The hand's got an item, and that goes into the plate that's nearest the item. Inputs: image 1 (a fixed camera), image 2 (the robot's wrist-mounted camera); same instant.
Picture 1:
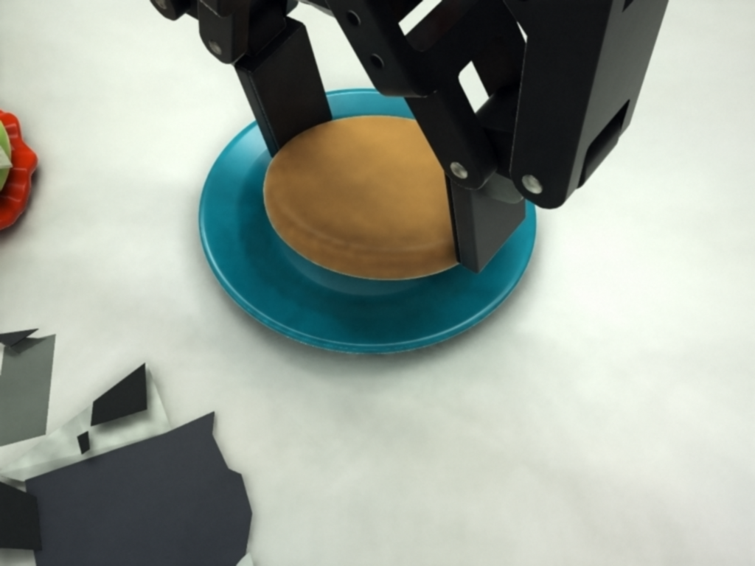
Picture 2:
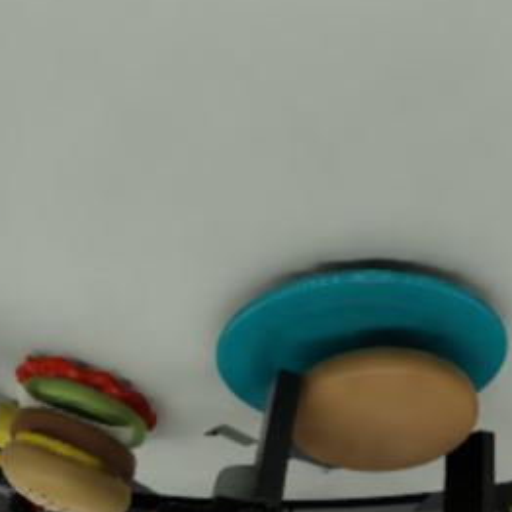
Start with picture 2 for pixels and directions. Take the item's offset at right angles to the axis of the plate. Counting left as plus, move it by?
5.7 mm
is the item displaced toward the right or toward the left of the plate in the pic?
toward the right
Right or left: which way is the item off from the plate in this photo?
It's off to the right.
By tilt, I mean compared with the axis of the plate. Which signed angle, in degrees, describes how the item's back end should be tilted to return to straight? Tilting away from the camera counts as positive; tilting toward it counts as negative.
+11°
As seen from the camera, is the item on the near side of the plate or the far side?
far
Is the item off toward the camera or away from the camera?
away from the camera
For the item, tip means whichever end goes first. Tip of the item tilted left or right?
Right
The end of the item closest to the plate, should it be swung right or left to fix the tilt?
It should be swung left.
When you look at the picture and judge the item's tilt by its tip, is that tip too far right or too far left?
The tip is too far right.
